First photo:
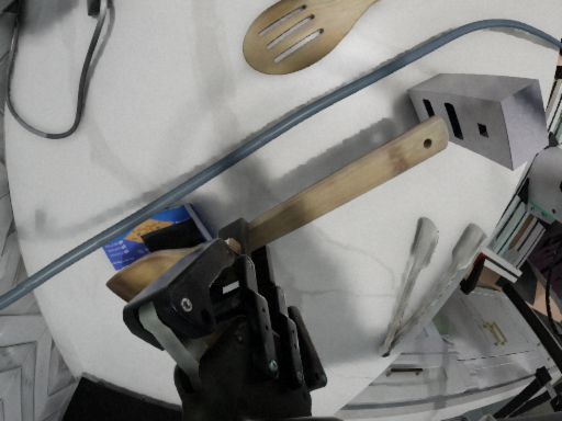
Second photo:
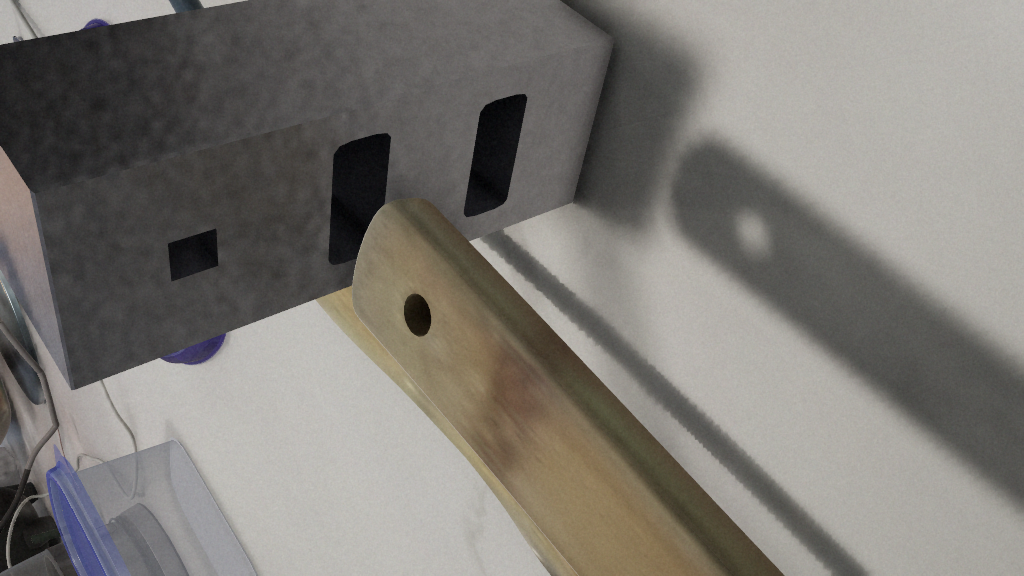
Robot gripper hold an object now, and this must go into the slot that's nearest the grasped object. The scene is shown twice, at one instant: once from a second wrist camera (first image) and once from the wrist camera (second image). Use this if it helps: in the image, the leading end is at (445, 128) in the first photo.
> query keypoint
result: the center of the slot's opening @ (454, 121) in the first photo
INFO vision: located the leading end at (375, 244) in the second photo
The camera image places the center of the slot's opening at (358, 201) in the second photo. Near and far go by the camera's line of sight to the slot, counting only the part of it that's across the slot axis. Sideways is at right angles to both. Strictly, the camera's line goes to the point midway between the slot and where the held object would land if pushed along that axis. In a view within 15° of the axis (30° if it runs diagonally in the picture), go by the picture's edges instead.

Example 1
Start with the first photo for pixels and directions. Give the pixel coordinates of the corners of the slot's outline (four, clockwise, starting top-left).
(443, 102), (452, 103), (464, 140), (455, 137)
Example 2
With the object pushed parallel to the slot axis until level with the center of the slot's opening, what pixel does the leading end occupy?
(457, 122)
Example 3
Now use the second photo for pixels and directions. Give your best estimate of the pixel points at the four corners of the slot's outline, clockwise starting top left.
(334, 145), (391, 129), (380, 250), (327, 268)
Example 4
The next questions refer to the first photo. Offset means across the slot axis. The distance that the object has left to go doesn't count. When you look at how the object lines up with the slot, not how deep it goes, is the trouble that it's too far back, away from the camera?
No
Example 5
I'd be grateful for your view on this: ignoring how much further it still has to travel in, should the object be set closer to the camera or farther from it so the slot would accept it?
farther
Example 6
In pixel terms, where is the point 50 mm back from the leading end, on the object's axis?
(387, 161)
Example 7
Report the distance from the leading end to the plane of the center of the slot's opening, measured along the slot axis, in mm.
11.5 mm
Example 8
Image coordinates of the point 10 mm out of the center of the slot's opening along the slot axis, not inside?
(444, 127)
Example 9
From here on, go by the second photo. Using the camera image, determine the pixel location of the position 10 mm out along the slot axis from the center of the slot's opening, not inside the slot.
(388, 232)
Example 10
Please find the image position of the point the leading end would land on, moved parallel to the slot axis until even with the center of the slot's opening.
(341, 207)
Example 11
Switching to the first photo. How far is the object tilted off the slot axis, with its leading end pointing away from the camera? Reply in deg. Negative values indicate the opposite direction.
0.7
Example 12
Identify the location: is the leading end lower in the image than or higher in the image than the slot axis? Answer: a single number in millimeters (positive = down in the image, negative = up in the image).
1.4
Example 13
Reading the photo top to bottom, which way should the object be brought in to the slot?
Toward the top
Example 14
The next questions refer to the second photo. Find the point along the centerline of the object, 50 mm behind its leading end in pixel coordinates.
(551, 437)
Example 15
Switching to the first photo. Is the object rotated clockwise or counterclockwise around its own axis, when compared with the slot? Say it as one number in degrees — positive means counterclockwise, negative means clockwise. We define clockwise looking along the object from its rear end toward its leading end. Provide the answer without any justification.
-12.6
